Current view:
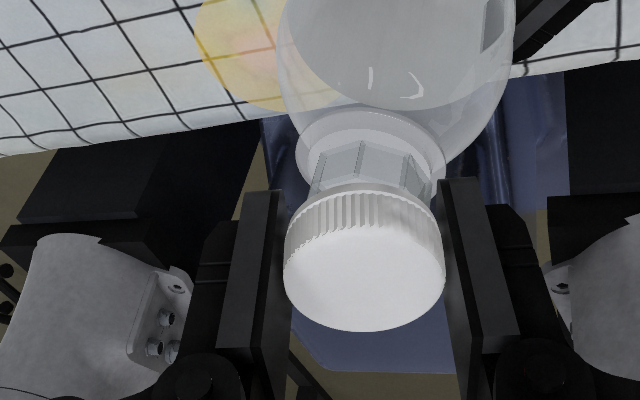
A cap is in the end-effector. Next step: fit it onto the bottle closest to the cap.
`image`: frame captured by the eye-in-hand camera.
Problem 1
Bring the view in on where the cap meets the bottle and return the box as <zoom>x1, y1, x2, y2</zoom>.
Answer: <zoom>280, 110, 500, 330</zoom>
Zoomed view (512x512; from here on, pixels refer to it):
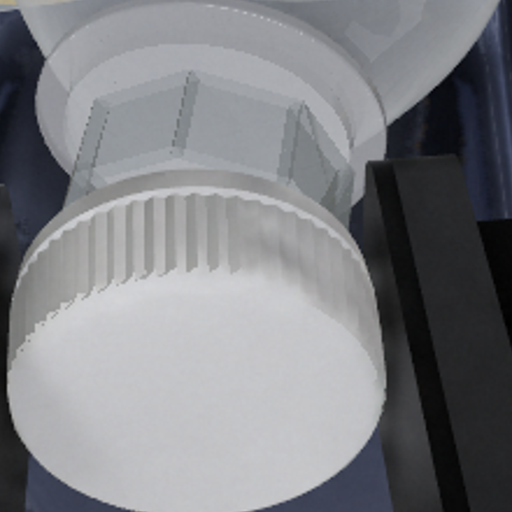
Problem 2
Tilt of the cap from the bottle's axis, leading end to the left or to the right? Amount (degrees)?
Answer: Left, 9 deg
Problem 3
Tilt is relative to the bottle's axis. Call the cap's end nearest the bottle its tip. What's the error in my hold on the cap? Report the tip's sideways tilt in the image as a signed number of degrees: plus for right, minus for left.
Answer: -9°
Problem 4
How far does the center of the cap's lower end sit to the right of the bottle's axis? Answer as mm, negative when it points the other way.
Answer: 0.4
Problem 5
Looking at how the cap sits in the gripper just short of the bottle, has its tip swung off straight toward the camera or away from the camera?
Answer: Its tip has swung 10° away from the camera.
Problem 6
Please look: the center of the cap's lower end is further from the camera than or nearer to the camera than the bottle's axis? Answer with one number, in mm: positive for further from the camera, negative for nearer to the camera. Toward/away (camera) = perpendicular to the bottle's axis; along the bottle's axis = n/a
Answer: 2.7
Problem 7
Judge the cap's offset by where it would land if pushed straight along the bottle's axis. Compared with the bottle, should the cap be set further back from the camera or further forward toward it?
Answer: Further forward
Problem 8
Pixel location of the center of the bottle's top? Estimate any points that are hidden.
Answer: (197, 242)
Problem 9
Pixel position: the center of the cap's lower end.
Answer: (191, 298)
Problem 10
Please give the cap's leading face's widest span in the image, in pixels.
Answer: 354 px
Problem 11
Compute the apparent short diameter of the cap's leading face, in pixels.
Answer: 244 px
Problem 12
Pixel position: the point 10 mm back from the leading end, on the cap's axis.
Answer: (194, 391)
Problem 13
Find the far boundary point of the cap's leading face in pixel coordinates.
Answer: (173, 410)
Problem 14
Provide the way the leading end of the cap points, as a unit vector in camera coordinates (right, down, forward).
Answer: [0.02, -0.68, 0.73]
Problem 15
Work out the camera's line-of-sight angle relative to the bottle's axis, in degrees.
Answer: 53 deg
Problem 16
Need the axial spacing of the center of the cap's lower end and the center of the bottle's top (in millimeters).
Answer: 3.8 mm
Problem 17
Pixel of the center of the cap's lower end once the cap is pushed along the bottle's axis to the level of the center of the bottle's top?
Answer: (198, 262)
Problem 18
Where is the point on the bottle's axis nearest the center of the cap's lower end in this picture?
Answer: (190, 279)
